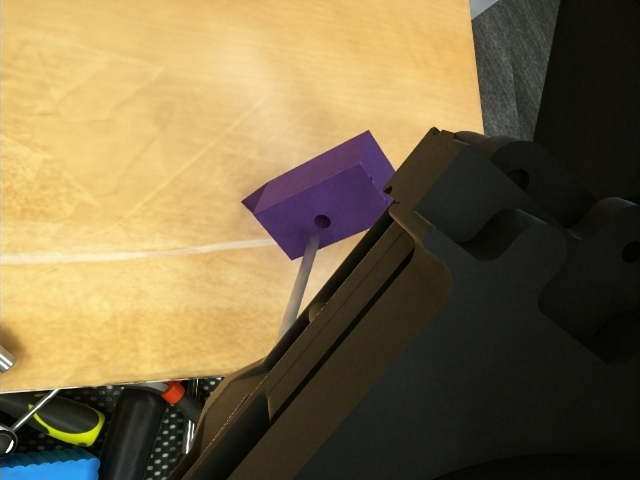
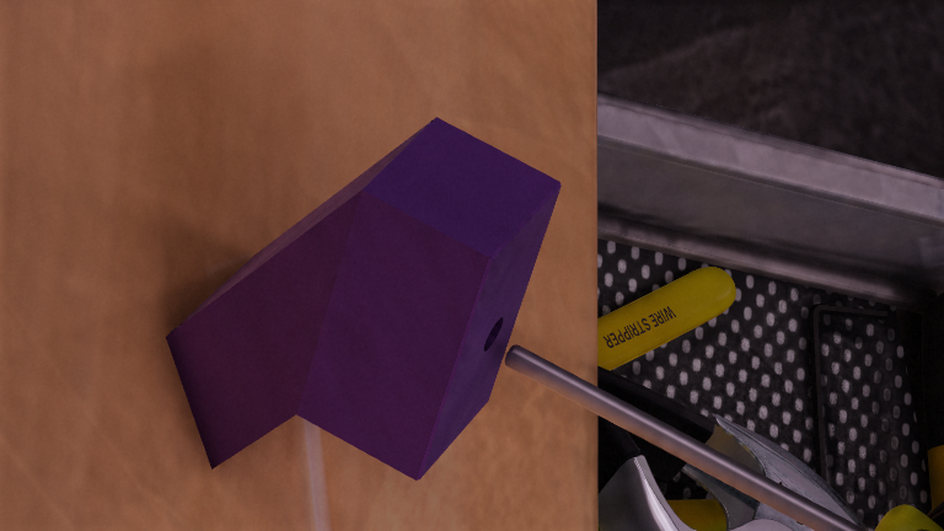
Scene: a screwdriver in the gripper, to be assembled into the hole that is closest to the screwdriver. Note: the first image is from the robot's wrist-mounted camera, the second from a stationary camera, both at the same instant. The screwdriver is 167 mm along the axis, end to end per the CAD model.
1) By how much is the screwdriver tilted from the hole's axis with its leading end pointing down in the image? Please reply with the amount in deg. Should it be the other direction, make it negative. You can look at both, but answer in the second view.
0
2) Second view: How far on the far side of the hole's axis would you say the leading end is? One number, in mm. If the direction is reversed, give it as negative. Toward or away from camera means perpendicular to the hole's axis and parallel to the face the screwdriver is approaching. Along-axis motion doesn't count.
6.6
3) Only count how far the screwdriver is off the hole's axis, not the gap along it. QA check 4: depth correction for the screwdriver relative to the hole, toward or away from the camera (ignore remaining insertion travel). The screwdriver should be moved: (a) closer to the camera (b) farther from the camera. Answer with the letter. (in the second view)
a
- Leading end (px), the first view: (315, 236)
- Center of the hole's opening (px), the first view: (322, 221)
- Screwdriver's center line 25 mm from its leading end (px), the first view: (304, 273)
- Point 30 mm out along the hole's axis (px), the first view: (308, 267)
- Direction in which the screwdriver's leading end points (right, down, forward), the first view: [0.18, -0.60, 0.78]
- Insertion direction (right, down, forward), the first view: [0.19, -0.62, 0.76]
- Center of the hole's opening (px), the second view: (493, 334)
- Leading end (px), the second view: (508, 353)
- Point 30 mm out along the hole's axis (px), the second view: (630, 408)
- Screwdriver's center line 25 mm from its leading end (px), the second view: (621, 413)
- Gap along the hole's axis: 3.0 mm
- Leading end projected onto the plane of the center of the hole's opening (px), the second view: (495, 346)
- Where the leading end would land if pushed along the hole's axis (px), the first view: (317, 232)
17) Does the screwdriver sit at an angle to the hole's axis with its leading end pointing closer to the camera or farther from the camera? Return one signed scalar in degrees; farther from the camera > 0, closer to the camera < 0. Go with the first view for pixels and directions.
1
